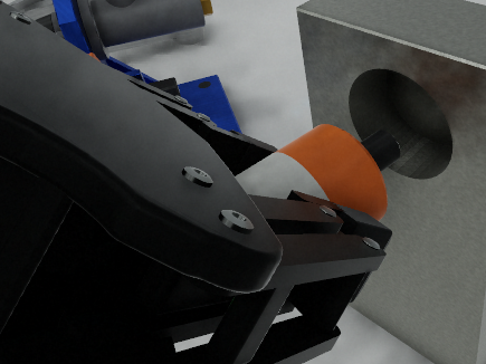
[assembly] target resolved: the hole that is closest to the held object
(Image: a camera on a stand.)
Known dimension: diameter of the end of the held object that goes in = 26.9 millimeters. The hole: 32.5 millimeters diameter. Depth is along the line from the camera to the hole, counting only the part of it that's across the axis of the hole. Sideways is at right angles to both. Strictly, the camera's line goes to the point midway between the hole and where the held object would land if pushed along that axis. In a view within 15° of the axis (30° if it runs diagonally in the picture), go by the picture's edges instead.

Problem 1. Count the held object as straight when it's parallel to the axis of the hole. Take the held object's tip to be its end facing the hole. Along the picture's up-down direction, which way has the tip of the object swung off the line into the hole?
Downward

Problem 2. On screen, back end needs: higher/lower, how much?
Lower, 5°

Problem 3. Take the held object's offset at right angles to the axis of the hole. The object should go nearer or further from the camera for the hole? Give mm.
Nearer, 1.7 mm.

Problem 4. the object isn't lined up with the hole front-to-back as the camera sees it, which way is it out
back, away from the camera

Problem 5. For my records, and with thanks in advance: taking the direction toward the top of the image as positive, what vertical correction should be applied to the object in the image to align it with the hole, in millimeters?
+2.2 mm

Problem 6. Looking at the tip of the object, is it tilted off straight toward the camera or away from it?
Toward

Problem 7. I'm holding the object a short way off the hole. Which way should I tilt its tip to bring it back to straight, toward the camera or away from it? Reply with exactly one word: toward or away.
away

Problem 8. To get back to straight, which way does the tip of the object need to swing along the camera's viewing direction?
Away from the camera
